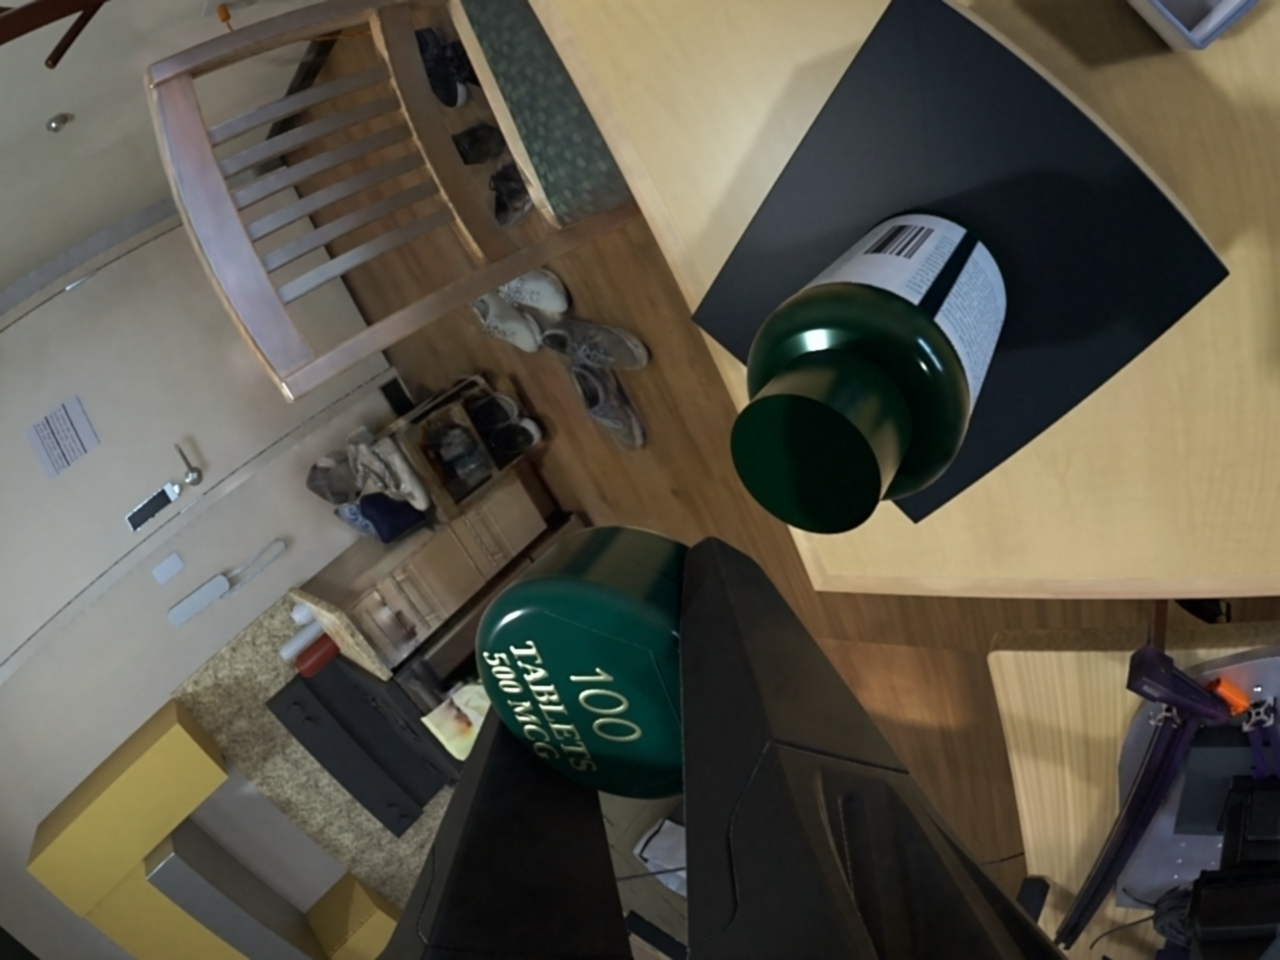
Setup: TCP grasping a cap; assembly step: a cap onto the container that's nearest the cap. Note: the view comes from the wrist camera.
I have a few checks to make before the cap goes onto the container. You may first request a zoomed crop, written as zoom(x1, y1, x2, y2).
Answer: zoom(340, 220, 980, 860)
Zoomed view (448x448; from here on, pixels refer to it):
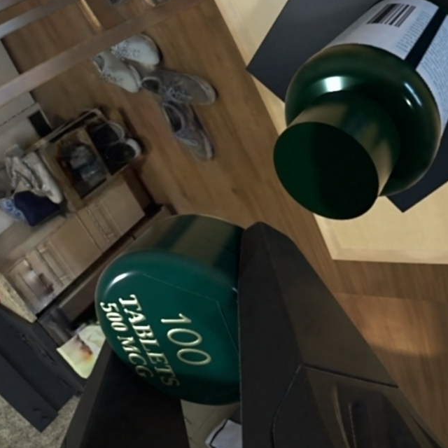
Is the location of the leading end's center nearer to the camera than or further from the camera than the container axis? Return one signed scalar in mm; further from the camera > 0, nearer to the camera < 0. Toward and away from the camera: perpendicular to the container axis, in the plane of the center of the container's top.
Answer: 9.3
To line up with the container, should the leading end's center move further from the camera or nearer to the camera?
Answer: Nearer
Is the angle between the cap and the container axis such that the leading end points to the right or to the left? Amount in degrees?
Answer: Left, 5°
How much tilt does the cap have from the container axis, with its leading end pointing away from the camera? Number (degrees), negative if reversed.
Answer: 21
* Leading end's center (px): (210, 291)
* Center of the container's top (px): (323, 173)
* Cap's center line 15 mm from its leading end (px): (182, 333)
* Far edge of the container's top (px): (299, 204)
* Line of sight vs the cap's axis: 43°
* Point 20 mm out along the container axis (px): (288, 220)
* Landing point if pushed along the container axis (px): (298, 184)
